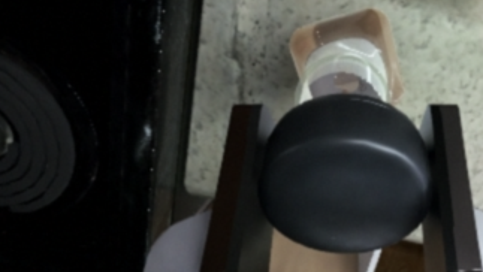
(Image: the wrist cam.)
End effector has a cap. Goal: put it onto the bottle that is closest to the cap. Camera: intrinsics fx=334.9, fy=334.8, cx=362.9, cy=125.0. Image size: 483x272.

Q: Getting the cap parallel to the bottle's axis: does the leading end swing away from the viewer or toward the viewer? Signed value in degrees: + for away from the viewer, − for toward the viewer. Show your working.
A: Leading end at x=347, y=158
10 mm back along its center line: x=345, y=187
If it were straight, that would be at x=345, y=176
The difference has a component of 11.4 px away from the viewer
At about 3.85 px/mm, that's 11.4 / 3.85 = 3.0 mm
Its tail end leans asin(3.0 / 10) = 17° that way, so its leading end points toward the viewer
So: 17

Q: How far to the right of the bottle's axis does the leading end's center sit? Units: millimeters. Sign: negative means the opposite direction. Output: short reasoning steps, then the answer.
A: Leading end at x=347, y=158, bottle at x=341, y=115
Gap along the axis ≈ 35.0 mm
Pushed straight on, it lands at x=349, y=116
Its miss has a component of 8.3 px to the right
Scale that way ≈ 2.82 px/mm
Offset = 8.3 / 2.82 = 2.9 mm
So: 2.9

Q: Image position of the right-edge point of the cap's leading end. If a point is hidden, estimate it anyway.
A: x=423, y=164

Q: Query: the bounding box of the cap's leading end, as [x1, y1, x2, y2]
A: [268, 92, 424, 208]

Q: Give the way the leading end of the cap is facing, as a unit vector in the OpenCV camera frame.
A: [-0.01, -0.60, 0.80]

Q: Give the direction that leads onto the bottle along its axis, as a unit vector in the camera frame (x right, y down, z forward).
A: [-0.02, -0.33, 0.94]
